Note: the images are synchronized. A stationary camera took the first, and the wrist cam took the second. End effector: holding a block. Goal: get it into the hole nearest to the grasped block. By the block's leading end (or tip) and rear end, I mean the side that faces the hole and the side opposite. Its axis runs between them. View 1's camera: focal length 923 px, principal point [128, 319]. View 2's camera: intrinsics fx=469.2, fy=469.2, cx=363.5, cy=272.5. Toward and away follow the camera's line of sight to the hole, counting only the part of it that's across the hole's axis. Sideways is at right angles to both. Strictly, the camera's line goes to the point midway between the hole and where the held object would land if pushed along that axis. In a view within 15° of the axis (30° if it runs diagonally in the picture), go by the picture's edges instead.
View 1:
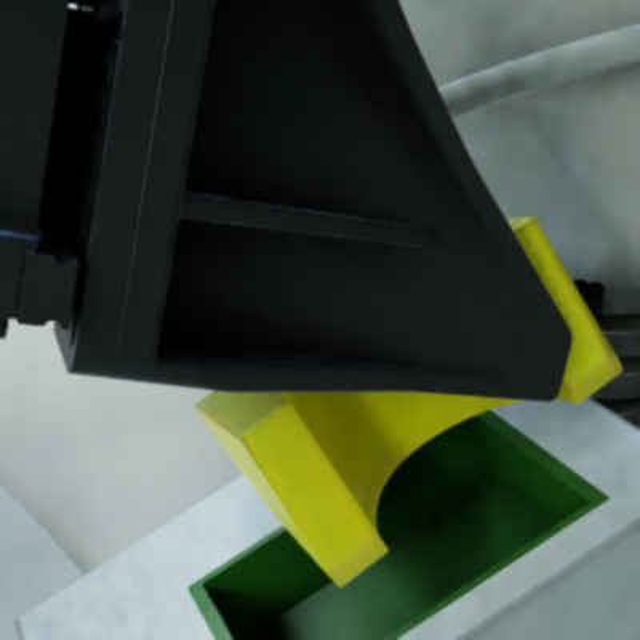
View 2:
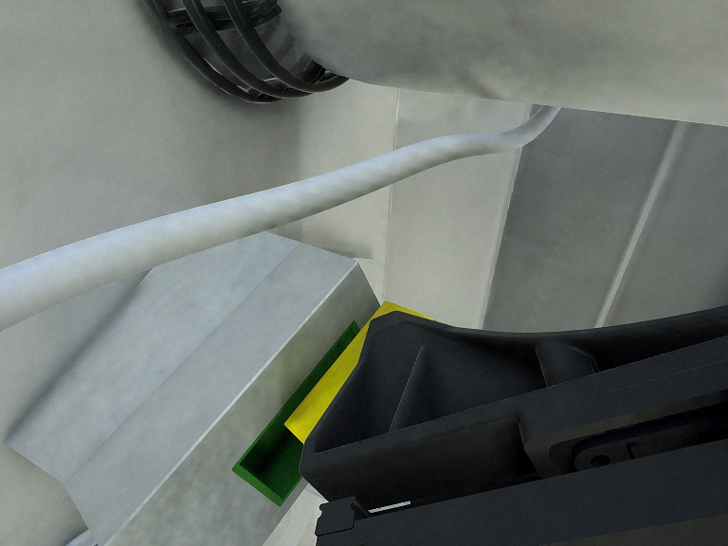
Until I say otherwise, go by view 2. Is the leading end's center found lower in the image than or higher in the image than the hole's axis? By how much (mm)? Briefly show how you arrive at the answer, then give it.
Leading end at [357, 382], hole at [317, 412]
Gap along the axis ≈ 8.9 mm
Pushed straight in, it lands at [342, 373]
Its miss has a component of 46.0 px toward the top of the picture
Scale that way ≈ 2.55 px/mm
Offset = 46.0 / 2.55 = 18.0 mm
Final answer: 18.0 mm higher
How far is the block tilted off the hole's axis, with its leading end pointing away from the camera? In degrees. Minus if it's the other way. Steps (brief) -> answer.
Leading end at [357, 382]
10 mm back along its center line: [372, 390]
If it were straight, that would be at [376, 392]
The difference has a component of 3.8 px nearer to the camera
At about 1.47 px/mm, that's 3.8 / 1.47 = 2.6 mm
Its rear end leans asin(2.6 / 10) = 15° that way, so its leading end points further from the camera
Final answer: 15
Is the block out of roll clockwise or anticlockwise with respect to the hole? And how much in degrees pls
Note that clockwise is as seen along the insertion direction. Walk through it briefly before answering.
Across its leading end, its midline runs from [306, 446] to [403, 324]
Matched to the hole, that would run from [304, 444] to [404, 326]
So it's rolled about 2° anticlockwise
Final answer: 2° anticlockwise
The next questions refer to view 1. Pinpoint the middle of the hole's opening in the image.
[380, 546]
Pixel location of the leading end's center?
[437, 452]
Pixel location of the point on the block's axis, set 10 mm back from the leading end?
[411, 410]
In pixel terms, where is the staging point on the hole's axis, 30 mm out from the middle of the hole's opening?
[325, 432]
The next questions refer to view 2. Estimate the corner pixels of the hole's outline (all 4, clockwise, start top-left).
[351, 327], [378, 372], [283, 499], [238, 463]
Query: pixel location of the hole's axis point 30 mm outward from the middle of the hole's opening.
[372, 449]
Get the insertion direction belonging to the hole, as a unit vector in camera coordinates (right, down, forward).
[-0.72, -0.25, 0.65]
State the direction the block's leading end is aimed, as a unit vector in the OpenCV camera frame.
[-0.56, -0.11, 0.82]
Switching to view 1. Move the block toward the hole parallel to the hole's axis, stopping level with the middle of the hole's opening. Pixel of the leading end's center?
[450, 485]
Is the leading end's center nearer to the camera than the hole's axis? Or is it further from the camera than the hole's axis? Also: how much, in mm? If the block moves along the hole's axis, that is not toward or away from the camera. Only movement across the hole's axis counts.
7.9 mm further
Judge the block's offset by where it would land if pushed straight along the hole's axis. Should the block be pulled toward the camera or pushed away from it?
pulled
